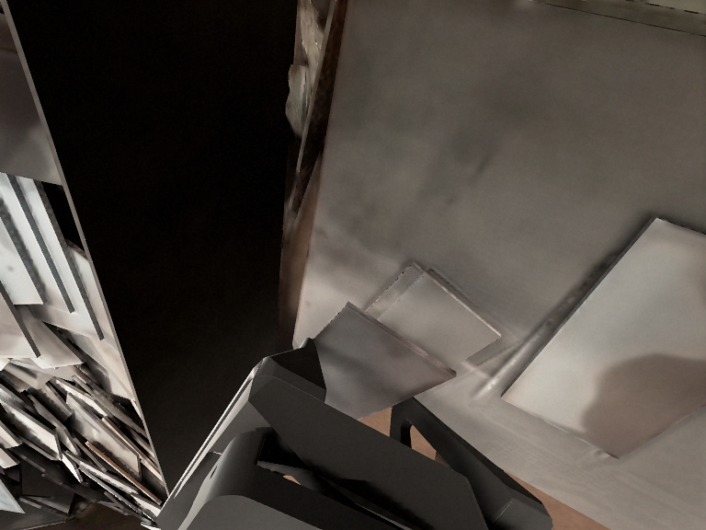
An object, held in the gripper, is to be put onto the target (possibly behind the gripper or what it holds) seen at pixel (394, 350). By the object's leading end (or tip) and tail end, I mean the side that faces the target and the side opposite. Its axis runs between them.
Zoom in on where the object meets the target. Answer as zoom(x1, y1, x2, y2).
zoom(210, 140, 570, 500)
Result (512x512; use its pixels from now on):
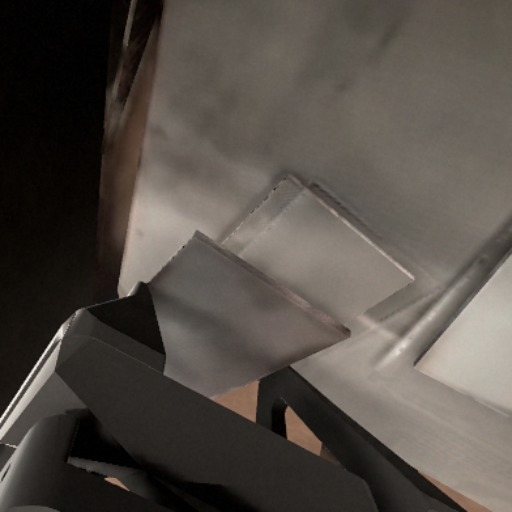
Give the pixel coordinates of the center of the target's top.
x=262, y=299
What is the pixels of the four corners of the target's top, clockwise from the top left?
x=287, y=174, x=416, y=281, x=245, y=387, x=157, y=311
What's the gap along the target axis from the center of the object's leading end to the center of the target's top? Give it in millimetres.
34.1 mm
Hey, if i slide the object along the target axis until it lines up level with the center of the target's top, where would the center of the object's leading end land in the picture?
x=223, y=285
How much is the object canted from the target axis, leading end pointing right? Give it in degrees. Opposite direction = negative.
-9
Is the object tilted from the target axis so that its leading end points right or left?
left
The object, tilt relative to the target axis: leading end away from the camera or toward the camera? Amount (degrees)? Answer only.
toward, 8°
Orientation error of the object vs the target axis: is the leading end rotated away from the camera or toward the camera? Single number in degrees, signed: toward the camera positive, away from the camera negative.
8
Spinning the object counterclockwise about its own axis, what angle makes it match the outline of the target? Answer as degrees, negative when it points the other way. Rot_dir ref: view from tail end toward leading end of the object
2
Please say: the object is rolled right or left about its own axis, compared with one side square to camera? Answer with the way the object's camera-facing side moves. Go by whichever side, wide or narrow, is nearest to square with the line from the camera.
right
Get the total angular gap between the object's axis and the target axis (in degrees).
12°
